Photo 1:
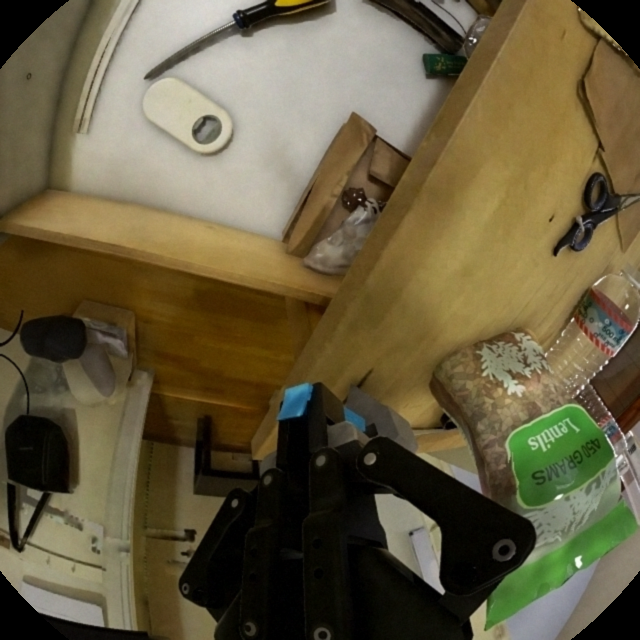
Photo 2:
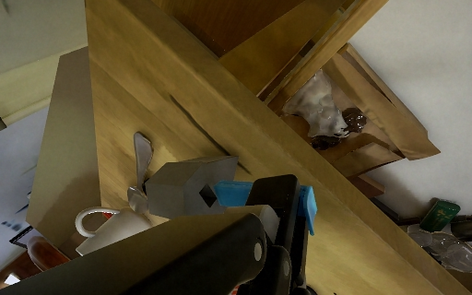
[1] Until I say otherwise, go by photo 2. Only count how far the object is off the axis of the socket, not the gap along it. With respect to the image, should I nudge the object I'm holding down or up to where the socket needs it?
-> down

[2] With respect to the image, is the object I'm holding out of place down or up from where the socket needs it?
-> up

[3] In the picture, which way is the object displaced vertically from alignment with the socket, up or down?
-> Up

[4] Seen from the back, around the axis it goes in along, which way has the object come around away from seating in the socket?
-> Clockwise

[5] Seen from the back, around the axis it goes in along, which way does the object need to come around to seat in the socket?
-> Counterclockwise
